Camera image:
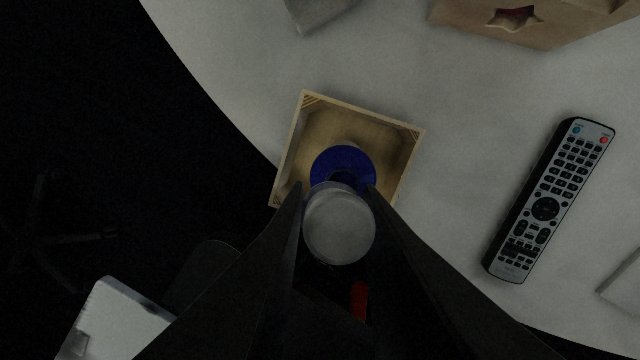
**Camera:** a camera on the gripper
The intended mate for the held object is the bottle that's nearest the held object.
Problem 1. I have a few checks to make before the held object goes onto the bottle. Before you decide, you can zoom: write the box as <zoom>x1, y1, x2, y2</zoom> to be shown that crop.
<zoom>190, 110, 380, 300</zoom>
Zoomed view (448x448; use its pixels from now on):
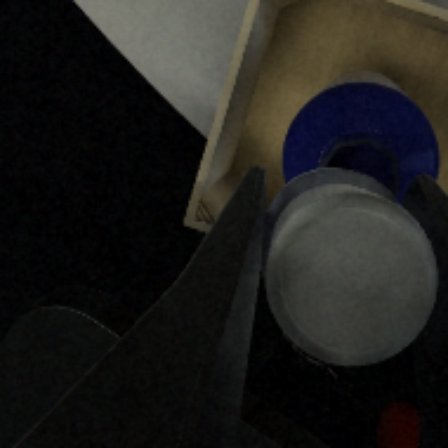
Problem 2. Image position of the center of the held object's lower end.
[329, 236]
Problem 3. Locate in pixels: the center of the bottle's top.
[359, 179]
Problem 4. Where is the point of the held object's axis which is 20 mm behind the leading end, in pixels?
[337, 250]
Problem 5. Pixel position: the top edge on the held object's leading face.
[329, 168]
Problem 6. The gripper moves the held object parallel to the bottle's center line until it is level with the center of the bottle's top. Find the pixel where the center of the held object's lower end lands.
[337, 193]
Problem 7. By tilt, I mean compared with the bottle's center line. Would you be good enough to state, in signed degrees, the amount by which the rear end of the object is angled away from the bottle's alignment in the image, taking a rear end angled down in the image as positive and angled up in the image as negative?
-11.5°
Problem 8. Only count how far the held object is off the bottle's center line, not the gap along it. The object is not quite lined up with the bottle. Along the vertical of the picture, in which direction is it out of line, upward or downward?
Downward
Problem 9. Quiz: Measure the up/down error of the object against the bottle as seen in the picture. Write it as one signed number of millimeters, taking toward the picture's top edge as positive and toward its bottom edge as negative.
-4.1 mm
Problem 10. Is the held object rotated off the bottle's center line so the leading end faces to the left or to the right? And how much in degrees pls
7.4° left
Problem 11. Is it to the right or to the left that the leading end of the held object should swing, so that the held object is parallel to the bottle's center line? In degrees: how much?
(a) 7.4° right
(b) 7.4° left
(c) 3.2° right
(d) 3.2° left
a
